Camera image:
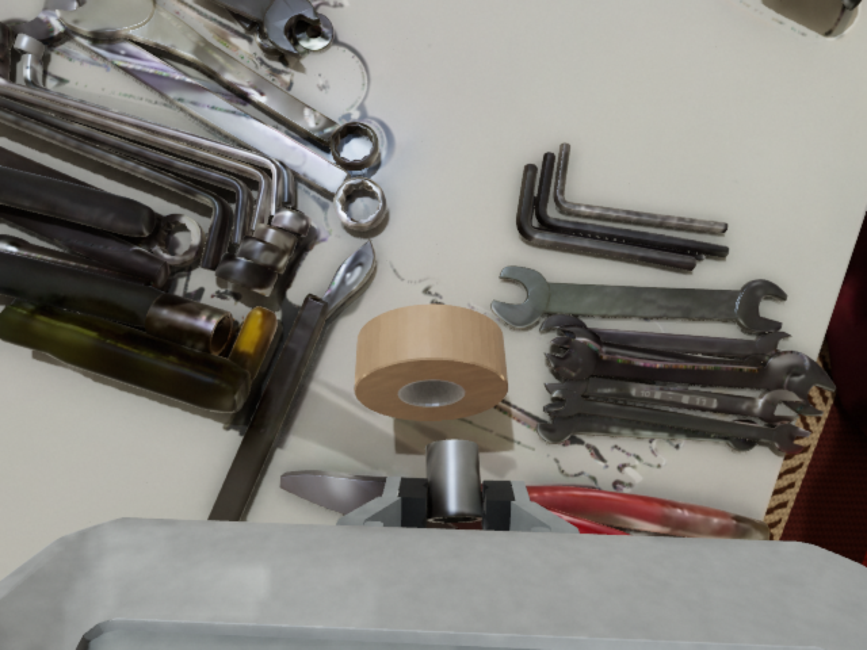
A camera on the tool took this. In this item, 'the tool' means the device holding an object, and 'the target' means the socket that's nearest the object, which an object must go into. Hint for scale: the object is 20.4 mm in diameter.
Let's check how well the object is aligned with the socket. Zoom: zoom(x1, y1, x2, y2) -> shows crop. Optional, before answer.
zoom(310, 320, 530, 540)
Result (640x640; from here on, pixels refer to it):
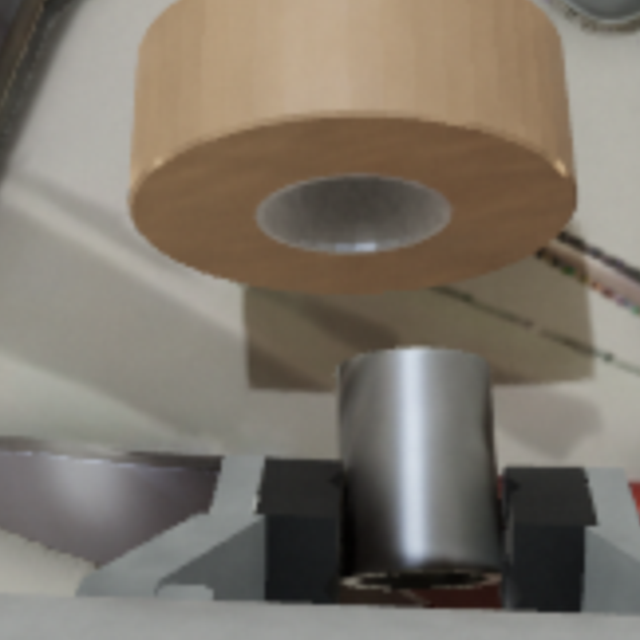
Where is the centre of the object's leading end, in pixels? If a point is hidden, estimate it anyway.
(412, 365)
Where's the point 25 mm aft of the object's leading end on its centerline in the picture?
(422, 568)
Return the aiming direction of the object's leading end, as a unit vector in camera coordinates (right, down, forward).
[-0.03, -0.90, 0.43]
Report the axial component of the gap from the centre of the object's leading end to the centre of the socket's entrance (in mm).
17 mm
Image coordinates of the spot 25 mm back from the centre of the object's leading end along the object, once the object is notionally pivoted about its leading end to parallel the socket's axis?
(420, 565)
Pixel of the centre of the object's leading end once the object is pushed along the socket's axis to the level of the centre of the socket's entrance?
(407, 243)
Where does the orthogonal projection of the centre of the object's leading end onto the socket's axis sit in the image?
(355, 342)
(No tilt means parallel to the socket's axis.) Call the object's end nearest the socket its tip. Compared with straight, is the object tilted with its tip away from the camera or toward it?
It's tilted with its tip toward the camera.
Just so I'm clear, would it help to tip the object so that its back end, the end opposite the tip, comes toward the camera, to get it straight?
Yes
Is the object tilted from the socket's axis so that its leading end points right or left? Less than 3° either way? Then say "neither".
neither
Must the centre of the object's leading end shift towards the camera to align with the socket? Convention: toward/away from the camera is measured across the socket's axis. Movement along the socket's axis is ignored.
Yes
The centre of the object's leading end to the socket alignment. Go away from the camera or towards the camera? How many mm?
Towards, 10 mm
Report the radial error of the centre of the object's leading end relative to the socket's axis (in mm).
12 mm
